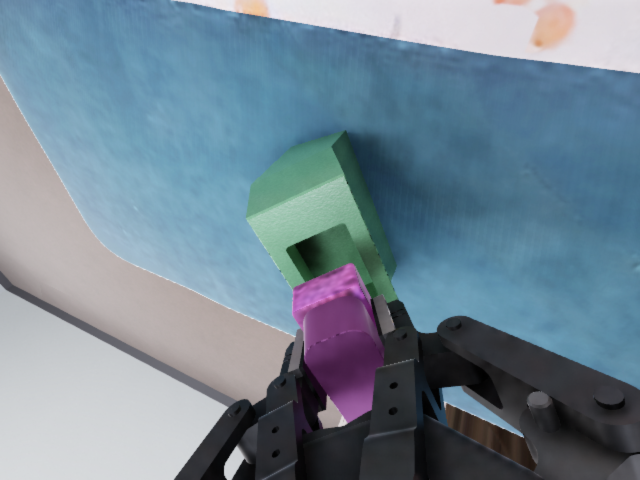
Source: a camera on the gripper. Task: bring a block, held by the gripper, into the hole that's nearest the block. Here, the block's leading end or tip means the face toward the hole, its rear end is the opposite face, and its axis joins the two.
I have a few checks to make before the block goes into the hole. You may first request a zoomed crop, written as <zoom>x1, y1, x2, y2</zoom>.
<zoom>200, 150, 520, 470</zoom>
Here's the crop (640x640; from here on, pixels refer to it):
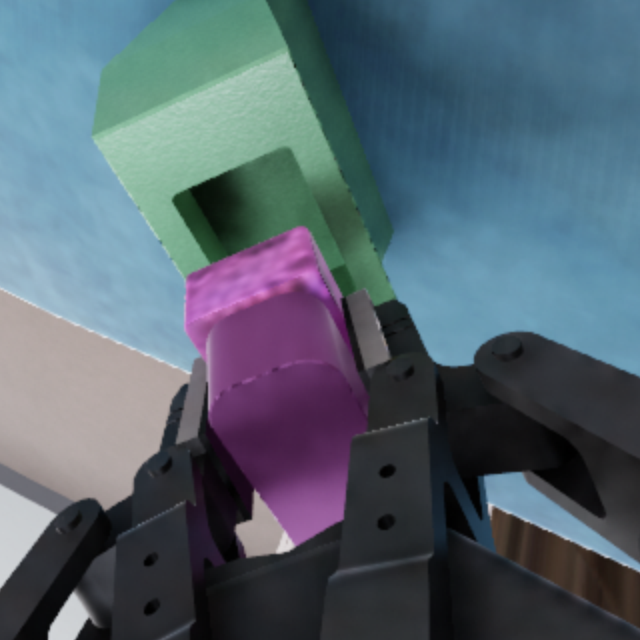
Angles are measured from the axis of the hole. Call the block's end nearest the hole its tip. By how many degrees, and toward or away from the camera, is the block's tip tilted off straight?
5 degrees, away from the camera.
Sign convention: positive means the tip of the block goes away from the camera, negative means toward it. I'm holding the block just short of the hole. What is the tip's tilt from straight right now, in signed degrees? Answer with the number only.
5
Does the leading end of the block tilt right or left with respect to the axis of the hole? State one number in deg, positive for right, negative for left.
2
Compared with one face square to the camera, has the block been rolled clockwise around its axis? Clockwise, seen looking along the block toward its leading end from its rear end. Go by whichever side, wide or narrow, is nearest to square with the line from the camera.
No
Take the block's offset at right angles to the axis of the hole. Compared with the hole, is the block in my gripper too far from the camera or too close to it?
It's too far from the camera.
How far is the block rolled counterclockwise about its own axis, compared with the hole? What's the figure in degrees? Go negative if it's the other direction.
1
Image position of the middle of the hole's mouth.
(275, 258)
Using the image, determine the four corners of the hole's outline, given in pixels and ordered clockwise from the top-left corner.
(168, 196), (288, 143), (368, 311), (265, 353)
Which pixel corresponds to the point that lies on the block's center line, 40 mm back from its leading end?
(320, 470)
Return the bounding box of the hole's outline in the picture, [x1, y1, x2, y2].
[168, 143, 368, 353]
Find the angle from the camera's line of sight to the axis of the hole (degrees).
39 degrees
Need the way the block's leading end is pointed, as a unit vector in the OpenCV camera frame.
[-0.05, -0.46, 0.89]
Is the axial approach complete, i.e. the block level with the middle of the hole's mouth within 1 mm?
No
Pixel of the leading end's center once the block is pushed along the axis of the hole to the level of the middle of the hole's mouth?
(279, 275)
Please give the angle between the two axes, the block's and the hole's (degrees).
5 degrees
